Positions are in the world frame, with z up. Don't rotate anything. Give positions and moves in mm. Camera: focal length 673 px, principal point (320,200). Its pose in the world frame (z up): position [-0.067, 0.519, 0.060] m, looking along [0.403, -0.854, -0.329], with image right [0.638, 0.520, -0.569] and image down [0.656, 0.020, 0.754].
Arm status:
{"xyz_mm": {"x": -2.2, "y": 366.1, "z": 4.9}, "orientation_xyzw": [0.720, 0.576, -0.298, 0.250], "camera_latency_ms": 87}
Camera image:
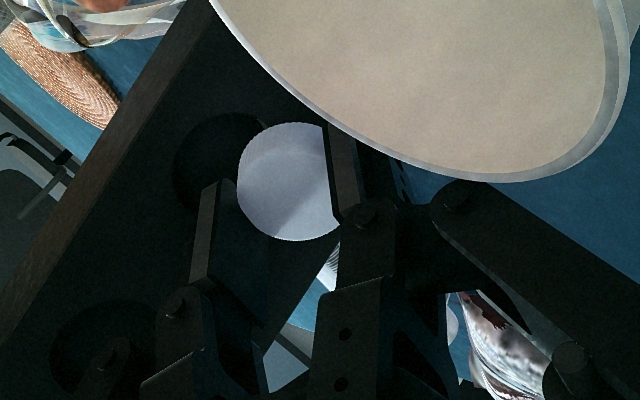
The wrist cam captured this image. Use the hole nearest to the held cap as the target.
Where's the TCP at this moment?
{"x": -2.2, "y": 366.1, "z": 4.9}
